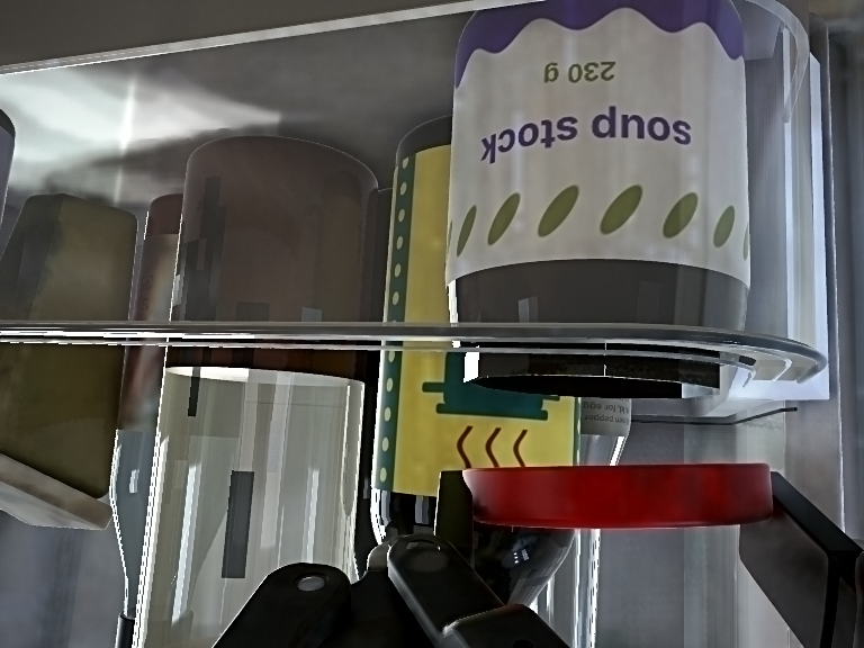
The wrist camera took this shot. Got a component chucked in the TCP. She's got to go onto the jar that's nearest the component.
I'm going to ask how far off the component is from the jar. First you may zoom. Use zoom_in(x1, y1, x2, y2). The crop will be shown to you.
zoom_in(364, 148, 864, 648)
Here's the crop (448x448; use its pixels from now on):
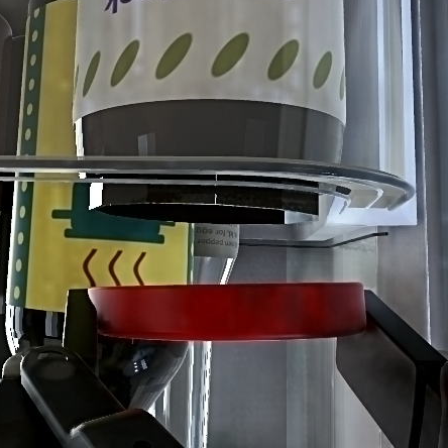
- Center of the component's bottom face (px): (218, 284)
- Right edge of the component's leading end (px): (359, 282)
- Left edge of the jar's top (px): (91, 210)
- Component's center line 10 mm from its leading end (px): (221, 326)
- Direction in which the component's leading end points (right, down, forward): [-0.02, -0.98, 0.20]
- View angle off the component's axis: 90 degrees
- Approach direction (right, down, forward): [0.07, -0.98, 0.17]
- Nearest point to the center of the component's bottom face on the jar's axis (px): (199, 282)
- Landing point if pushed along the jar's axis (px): (220, 215)
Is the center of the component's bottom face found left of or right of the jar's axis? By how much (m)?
Right, 0.0047 m
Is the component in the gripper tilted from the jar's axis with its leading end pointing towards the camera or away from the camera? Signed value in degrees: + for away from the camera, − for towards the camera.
+1
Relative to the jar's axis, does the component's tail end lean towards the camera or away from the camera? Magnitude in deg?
Towards, 1 degree
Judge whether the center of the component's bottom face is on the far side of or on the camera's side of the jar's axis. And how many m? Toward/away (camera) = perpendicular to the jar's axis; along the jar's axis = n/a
Hard to tell from this view: probably between 0.0070 m to the camera's side and 0.0060 m to the far side. A closer look or another angle would help.
